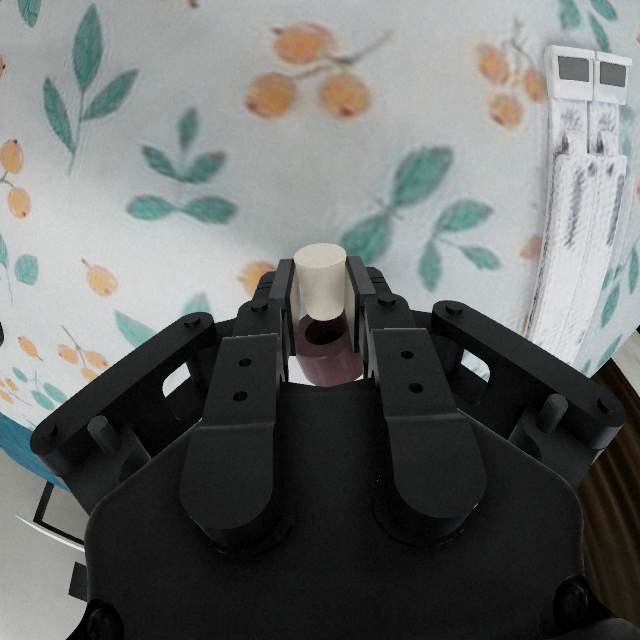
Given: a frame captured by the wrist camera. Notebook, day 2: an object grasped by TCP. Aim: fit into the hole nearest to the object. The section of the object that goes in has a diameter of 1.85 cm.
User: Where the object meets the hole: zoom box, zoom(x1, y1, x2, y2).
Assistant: zoom(240, 220, 390, 370)
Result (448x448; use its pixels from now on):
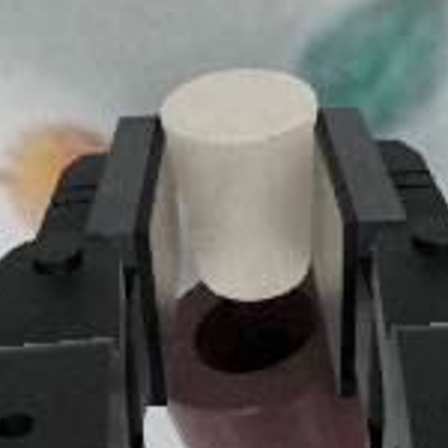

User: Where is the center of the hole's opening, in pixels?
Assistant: [255, 326]

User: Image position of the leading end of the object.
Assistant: [254, 266]

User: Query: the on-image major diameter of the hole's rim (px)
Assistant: 130 px

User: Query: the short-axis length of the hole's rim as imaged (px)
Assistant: 81 px

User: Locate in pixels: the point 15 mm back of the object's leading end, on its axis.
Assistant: [245, 178]

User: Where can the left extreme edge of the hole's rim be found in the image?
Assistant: [193, 348]

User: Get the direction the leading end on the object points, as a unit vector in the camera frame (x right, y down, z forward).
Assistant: [0.09, 0.77, 0.64]

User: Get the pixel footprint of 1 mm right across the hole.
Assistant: 6.7

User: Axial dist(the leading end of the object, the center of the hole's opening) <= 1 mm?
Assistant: no

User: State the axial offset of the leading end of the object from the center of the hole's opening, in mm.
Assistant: 10 mm

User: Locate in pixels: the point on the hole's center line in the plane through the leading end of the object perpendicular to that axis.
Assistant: [236, 275]

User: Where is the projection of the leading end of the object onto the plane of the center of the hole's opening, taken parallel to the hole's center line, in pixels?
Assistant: [272, 318]

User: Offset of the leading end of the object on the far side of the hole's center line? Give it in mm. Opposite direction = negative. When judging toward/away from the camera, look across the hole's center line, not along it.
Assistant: 1

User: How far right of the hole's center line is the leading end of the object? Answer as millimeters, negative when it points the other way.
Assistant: 3

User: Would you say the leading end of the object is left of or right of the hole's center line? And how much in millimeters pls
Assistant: right, 3 mm

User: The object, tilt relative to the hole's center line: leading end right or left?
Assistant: left

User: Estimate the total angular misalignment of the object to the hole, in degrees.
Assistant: 11 degrees
